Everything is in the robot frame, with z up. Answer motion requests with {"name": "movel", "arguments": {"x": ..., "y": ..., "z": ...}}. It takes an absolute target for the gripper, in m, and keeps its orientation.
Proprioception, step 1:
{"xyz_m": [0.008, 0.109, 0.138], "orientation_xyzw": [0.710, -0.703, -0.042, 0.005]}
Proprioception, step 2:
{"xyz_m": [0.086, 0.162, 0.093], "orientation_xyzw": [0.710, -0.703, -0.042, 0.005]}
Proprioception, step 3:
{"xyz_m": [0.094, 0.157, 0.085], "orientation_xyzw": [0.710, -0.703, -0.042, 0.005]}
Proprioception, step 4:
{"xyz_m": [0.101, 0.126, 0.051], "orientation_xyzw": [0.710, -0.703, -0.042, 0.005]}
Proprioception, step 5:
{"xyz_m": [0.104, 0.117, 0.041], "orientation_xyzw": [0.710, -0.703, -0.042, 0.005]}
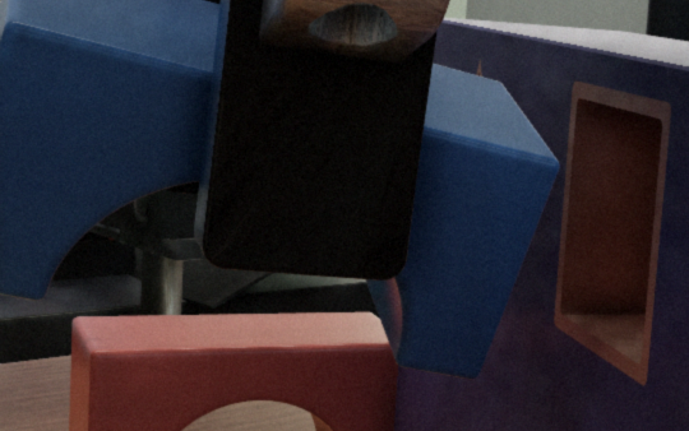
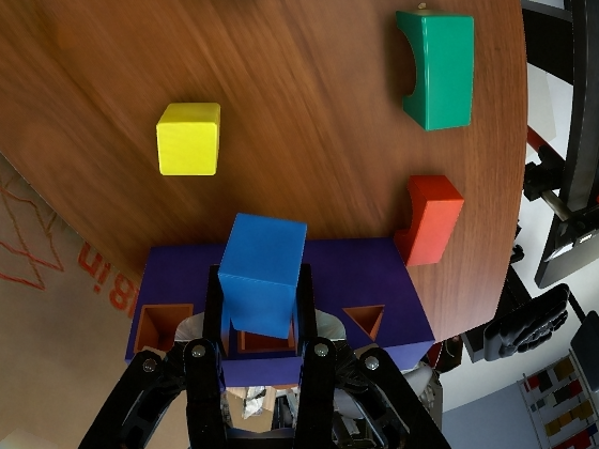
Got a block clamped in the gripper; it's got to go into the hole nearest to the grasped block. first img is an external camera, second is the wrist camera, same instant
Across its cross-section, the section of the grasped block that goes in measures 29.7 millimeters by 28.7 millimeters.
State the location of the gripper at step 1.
[0.008, 0.109, 0.138]
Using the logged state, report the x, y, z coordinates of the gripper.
[0.104, 0.117, 0.041]
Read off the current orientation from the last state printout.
[0.710, -0.703, -0.042, 0.005]
